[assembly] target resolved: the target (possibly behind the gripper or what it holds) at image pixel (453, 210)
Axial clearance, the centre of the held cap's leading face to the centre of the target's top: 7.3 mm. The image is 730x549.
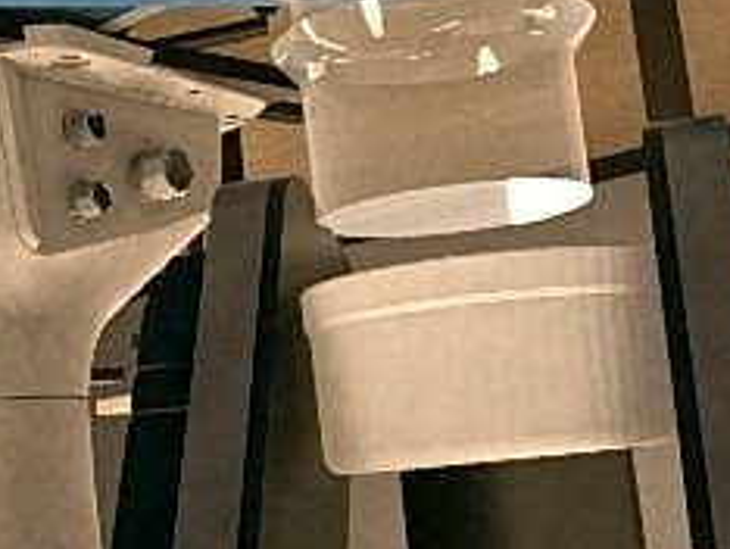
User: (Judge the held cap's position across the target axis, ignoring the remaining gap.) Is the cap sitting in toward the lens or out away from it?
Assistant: in

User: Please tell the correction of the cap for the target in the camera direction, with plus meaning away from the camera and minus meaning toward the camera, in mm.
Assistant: +8 mm

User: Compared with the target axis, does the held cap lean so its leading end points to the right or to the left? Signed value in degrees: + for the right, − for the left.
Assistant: 1

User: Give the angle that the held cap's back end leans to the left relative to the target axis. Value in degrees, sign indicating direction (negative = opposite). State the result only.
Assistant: 1

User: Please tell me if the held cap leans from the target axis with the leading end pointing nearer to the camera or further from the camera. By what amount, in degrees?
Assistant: 0 degrees

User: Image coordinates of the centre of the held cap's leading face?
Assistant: (481, 277)

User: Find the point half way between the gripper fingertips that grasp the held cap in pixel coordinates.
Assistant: (487, 265)

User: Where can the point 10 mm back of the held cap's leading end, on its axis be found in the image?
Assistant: (495, 397)

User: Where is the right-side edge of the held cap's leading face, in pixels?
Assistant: (664, 258)

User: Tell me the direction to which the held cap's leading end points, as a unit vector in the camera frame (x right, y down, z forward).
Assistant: [-0.10, -0.98, 0.19]

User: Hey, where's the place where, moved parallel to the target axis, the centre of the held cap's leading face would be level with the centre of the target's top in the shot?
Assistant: (471, 193)
